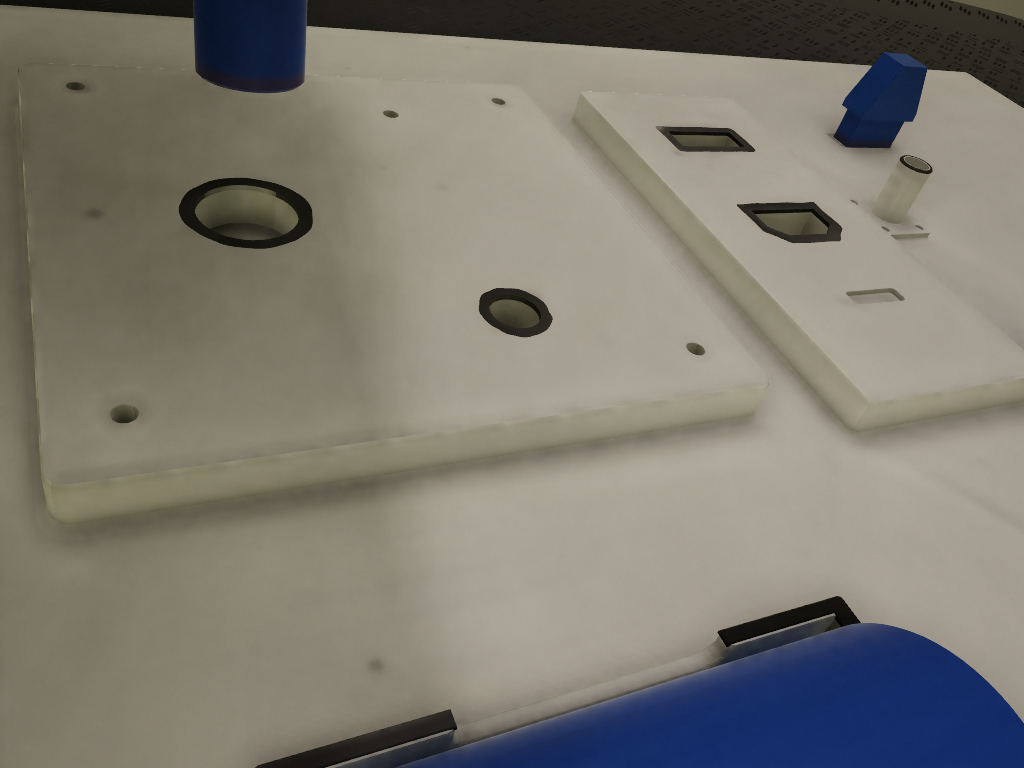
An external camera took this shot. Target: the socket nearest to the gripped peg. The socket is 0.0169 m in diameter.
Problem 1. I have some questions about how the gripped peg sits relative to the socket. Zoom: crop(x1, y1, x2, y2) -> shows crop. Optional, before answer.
crop(130, 0, 490, 360)
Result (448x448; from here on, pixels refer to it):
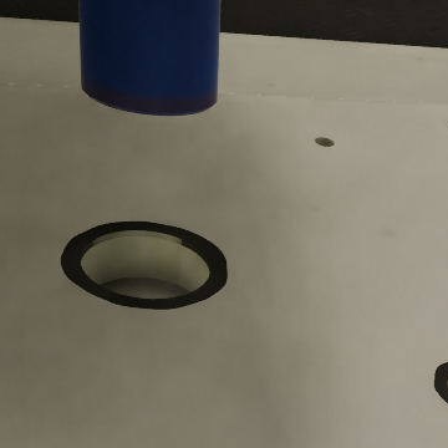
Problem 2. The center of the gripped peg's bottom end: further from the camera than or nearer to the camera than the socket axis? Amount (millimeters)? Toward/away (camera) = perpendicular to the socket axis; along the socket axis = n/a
0.0 mm
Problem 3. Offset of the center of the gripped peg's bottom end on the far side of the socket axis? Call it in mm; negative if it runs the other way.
0.0
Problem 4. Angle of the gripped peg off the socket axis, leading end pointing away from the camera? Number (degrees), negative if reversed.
-8
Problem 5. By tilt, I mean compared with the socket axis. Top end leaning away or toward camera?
away
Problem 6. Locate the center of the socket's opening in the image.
(146, 263)
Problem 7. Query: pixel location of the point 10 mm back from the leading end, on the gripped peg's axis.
(150, 10)
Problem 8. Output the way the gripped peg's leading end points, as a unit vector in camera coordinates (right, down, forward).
[-0.17, 0.81, 0.56]
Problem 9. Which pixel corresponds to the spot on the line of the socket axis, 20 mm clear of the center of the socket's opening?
(150, 127)
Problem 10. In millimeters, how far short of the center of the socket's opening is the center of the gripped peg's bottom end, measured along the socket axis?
24.1 mm
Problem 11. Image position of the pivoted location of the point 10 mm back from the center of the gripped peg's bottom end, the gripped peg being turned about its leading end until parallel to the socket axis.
(152, 14)
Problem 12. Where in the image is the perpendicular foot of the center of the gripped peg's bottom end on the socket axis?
(151, 95)
